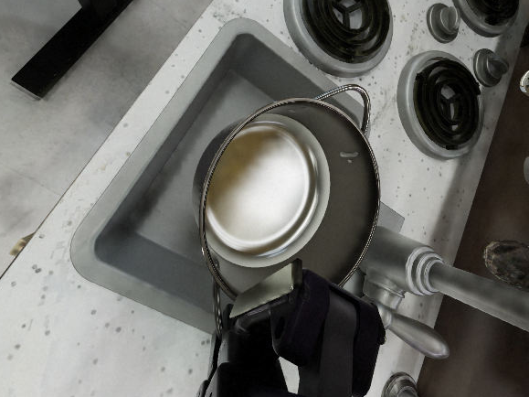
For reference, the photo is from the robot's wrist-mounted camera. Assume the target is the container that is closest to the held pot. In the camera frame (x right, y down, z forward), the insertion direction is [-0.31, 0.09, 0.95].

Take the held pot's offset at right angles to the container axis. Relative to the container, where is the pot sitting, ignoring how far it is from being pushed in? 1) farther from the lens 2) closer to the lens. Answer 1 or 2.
1
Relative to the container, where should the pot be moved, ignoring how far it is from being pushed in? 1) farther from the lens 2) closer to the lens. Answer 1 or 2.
2
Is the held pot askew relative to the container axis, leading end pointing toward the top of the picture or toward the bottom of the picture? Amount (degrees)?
Up, 5°
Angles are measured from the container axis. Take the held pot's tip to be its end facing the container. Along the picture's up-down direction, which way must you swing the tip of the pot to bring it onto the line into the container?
Downward
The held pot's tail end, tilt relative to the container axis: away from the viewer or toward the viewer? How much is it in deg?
Away, 7°
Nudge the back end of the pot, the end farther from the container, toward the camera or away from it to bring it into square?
Toward the camera
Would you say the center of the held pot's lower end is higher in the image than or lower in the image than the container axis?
Lower
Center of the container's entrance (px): (252, 174)
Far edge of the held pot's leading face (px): (311, 193)
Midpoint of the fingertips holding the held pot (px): (233, 325)
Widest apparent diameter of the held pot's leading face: 128 px
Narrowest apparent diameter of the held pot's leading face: 110 px
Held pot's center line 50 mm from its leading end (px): (295, 201)
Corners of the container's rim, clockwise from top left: (243, 26), (364, 121), (262, 337), (84, 255)
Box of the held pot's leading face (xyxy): [199, 123, 311, 249]
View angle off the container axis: 18°
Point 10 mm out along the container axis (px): (255, 175)
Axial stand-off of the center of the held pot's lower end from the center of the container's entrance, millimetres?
Hard to tell at this size: probably 0 to 19 mm. A closer look would help.
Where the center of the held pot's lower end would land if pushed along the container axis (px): (255, 185)
